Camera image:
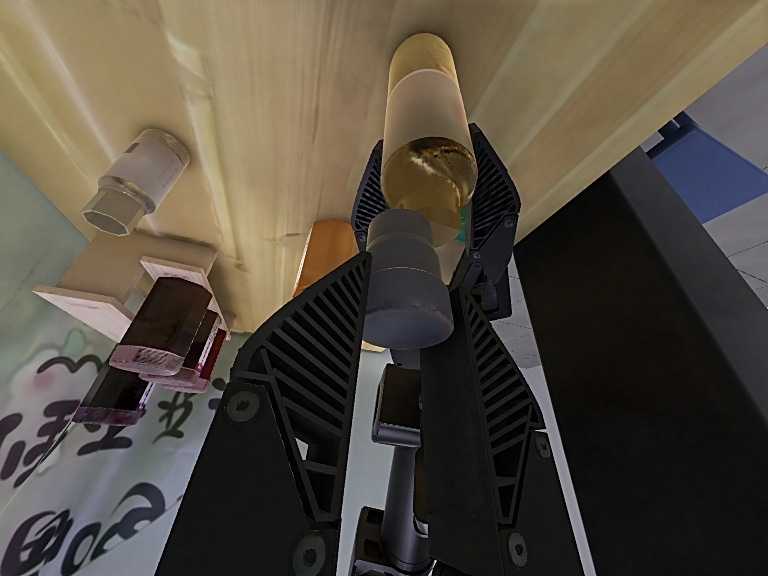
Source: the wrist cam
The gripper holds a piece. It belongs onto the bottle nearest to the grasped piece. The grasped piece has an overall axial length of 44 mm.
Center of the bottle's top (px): (430, 229)
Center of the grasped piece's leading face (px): (400, 233)
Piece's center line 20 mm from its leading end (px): (399, 271)
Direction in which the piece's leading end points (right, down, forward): [0.04, -0.83, 0.55]
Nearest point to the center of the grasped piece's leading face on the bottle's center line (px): (430, 234)
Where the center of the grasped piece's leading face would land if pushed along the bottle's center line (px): (400, 228)

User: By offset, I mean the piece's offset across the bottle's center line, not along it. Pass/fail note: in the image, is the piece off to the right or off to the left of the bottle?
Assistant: Off to the left

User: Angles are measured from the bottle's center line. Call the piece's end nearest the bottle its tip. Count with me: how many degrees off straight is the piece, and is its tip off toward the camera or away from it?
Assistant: 2.9 degrees, away from the camera.
